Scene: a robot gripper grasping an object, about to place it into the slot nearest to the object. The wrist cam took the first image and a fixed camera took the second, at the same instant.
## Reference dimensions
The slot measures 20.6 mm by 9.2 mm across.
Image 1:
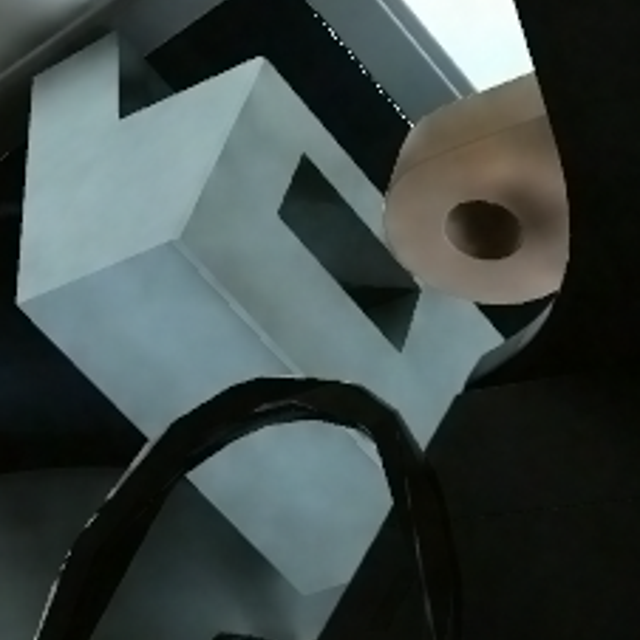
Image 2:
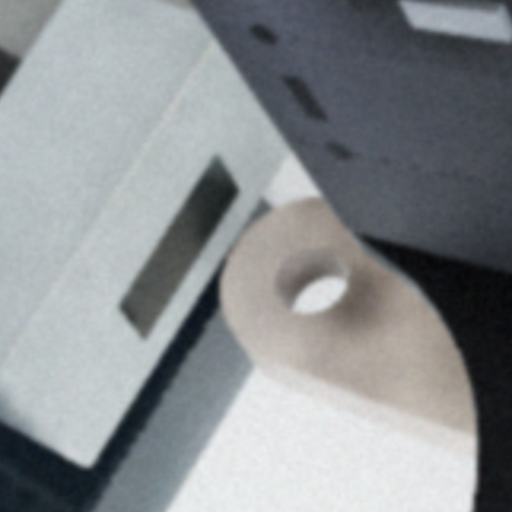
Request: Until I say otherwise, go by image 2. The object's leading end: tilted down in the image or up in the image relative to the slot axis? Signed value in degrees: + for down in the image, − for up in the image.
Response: 0.3
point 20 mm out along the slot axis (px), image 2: (336, 316)
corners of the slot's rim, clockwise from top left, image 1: (303, 151), (421, 289), (400, 355), (276, 214)
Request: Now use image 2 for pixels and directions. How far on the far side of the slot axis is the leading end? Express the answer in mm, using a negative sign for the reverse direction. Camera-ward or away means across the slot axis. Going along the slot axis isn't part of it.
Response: -1.8
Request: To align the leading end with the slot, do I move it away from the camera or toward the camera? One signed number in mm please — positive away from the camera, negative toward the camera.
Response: 1.8
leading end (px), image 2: (242, 261)
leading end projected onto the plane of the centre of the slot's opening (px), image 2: (178, 233)
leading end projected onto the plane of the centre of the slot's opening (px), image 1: (342, 262)
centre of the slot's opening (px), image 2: (180, 247)
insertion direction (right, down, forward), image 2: [-0.72, -0.38, 0.58]
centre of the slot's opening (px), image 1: (352, 253)
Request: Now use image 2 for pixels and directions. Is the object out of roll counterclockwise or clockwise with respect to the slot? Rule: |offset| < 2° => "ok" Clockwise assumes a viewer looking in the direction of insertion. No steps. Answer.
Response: ok
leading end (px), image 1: (410, 235)
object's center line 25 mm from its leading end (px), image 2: (455, 352)
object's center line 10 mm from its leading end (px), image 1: (494, 201)
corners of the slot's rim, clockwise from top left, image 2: (216, 151), (240, 191), (144, 341), (117, 306)
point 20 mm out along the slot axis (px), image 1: (516, 188)
